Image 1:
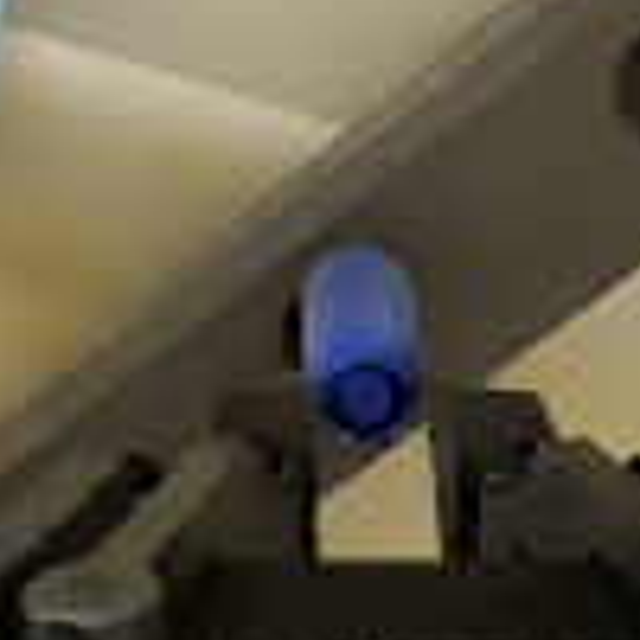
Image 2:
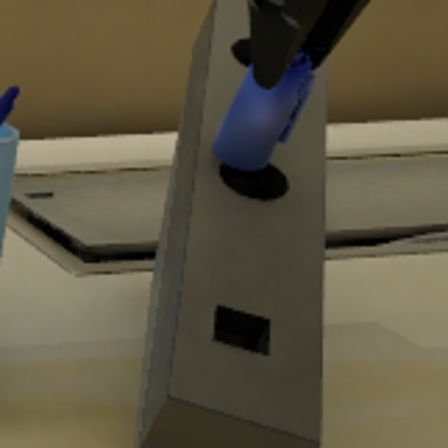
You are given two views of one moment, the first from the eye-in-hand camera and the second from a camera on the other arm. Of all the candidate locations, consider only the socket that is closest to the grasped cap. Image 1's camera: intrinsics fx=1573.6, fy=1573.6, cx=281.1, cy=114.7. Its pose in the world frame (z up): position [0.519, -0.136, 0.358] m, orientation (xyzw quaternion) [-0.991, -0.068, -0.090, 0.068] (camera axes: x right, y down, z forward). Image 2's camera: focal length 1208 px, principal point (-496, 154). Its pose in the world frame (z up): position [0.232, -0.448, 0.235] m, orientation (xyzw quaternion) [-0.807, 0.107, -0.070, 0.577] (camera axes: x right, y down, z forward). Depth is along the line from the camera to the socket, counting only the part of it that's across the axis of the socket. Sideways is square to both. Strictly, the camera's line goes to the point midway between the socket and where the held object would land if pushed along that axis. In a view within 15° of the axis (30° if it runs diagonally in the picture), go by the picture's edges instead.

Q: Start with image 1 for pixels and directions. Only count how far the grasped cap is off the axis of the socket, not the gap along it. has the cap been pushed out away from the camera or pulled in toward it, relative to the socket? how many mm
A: pulled in toward the camera, 9.1 mm

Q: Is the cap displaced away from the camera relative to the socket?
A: No

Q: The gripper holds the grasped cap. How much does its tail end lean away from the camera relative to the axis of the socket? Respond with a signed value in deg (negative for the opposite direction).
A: 0

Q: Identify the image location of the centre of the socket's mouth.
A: (341, 338)

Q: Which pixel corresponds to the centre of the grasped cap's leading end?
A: (356, 294)

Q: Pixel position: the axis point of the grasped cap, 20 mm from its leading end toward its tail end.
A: (361, 338)

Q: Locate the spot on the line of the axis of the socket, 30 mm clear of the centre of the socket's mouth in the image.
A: (343, 413)

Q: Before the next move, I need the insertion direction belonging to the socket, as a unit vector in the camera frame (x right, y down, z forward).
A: [0.03, -0.25, 0.97]

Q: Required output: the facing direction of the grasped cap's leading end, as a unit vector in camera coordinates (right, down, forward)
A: [0.01, -0.24, 0.97]

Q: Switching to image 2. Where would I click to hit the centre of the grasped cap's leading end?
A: (239, 153)

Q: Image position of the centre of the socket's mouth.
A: (253, 177)

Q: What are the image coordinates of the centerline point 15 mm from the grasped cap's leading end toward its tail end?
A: (255, 121)

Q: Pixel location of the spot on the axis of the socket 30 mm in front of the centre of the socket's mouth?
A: (286, 113)

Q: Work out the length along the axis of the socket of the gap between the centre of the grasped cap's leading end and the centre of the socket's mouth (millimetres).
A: 2.5

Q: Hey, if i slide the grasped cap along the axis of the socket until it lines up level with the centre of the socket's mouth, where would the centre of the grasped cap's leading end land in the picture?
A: (236, 159)

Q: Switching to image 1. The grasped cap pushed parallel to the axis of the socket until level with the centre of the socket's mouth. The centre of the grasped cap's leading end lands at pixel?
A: (356, 288)
